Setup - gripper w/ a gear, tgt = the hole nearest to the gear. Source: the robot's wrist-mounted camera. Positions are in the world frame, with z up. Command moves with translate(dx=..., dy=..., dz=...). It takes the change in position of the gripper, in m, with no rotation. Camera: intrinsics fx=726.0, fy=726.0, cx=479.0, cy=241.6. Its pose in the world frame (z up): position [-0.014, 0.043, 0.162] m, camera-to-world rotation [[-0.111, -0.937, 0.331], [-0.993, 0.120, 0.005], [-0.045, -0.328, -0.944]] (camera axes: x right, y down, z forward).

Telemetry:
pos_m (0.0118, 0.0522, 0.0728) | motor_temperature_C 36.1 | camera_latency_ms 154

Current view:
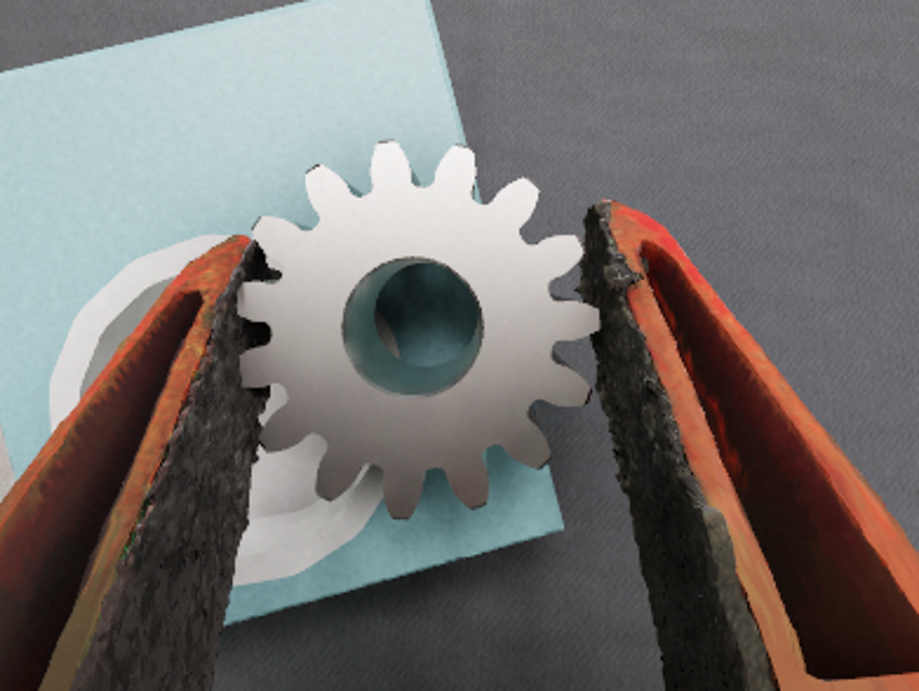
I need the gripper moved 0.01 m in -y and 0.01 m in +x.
translate(dx=0.0100, dy=-0.0100, dz=0.0000)
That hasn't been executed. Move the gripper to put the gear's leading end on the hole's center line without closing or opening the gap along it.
translate(dx=-0.0118, dy=0.0314, dz=-0.0022)
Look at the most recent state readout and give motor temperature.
36.1 C
